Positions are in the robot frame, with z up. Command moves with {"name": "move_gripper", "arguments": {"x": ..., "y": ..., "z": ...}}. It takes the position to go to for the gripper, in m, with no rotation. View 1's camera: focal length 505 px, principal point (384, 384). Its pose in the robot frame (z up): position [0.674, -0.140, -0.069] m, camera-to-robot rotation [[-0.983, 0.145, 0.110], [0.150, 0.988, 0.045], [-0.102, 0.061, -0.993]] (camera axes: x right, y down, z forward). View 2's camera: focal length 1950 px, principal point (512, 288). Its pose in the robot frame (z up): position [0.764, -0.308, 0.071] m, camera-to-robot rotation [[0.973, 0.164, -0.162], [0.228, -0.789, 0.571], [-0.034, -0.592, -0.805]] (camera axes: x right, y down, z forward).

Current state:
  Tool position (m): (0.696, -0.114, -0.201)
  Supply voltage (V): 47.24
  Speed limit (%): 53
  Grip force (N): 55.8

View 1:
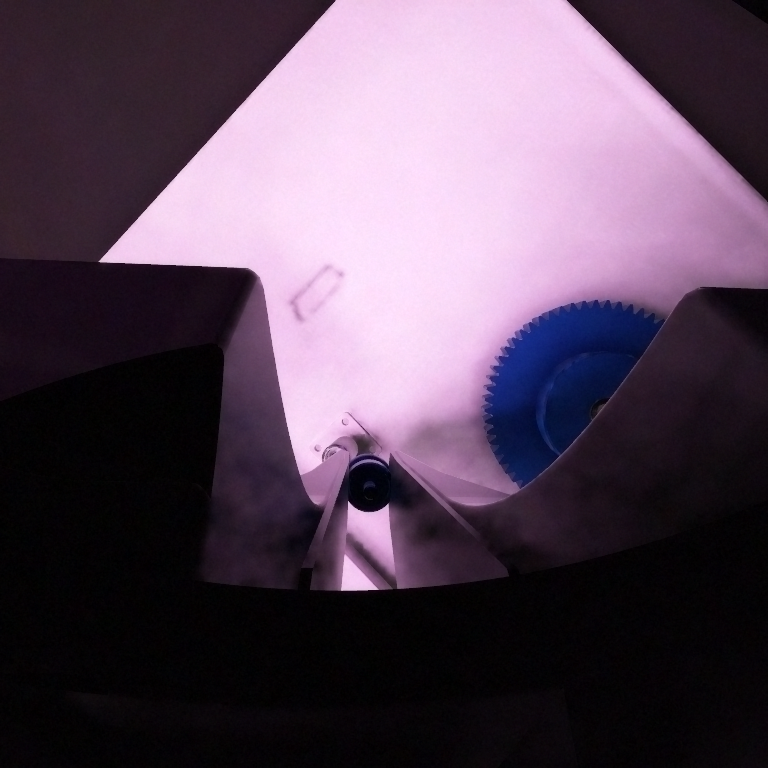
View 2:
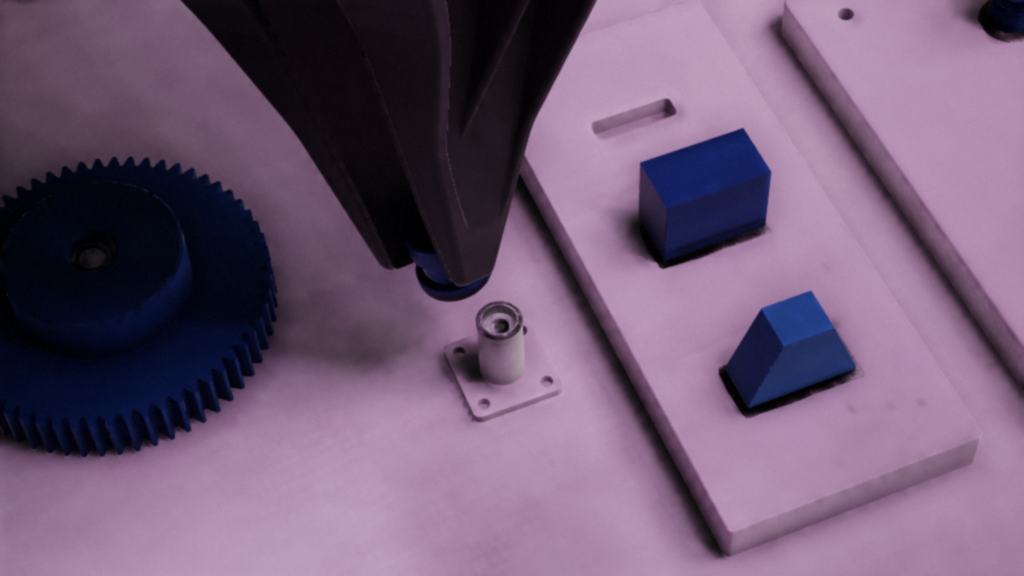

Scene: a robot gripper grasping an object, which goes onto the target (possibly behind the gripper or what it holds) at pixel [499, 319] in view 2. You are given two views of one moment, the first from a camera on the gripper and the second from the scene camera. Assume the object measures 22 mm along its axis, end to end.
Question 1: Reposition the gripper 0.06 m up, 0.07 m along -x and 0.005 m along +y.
{"name": "move_gripper", "arguments": {"x": 0.626, "y": -0.109, "z": -0.141}}
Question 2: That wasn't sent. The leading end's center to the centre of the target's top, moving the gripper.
{"name": "move_gripper", "arguments": {"x": 0.705, "y": -0.120, "z": -0.205}}
